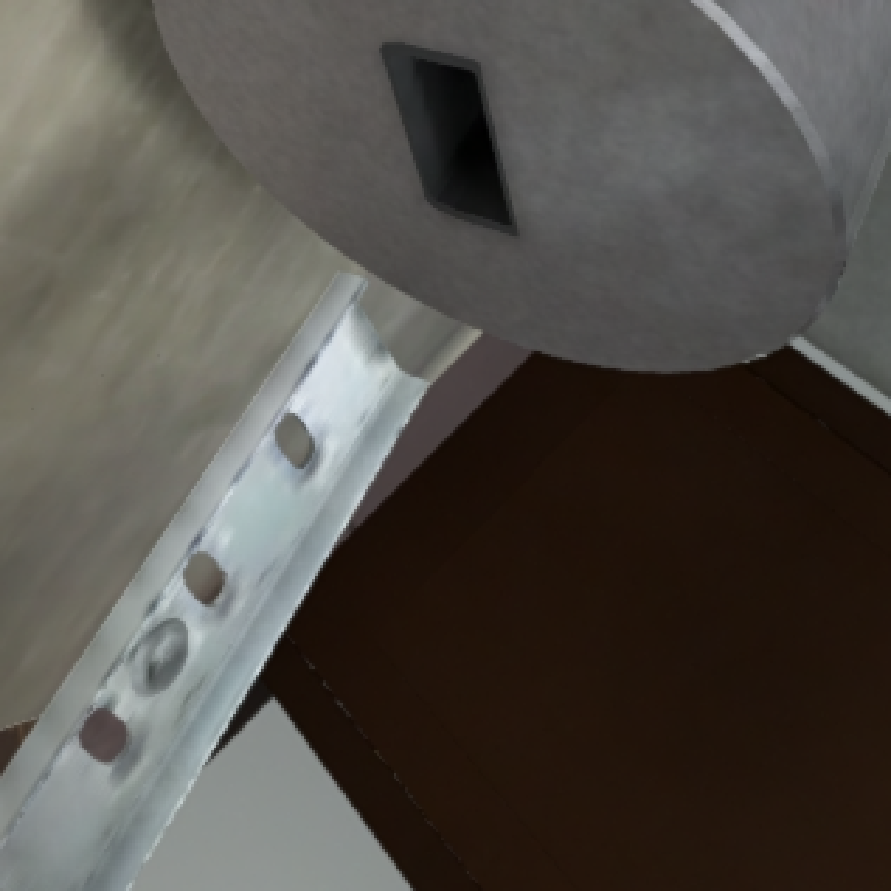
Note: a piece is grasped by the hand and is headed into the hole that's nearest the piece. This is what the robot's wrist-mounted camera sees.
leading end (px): x=383, y=328
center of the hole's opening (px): x=451, y=142
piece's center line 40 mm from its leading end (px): x=107, y=768
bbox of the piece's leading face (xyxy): [334, 268, 430, 384]
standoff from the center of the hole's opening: 1.59 cm
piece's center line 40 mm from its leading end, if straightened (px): x=115, y=773
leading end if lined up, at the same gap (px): x=365, y=279
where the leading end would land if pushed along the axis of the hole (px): x=465, y=193
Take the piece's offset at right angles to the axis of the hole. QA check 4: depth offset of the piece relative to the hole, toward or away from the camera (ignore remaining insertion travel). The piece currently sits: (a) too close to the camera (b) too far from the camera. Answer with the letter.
b
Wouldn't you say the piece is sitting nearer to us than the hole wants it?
No
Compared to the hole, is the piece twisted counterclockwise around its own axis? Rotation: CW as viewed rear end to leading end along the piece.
yes
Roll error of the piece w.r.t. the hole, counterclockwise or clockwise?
counterclockwise
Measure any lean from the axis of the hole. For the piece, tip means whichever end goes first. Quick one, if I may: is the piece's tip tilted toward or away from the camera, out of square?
Toward
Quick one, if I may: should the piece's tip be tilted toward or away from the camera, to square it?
Away
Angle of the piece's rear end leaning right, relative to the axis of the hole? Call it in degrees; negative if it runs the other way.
-1
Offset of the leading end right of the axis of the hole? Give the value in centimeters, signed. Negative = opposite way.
0.35
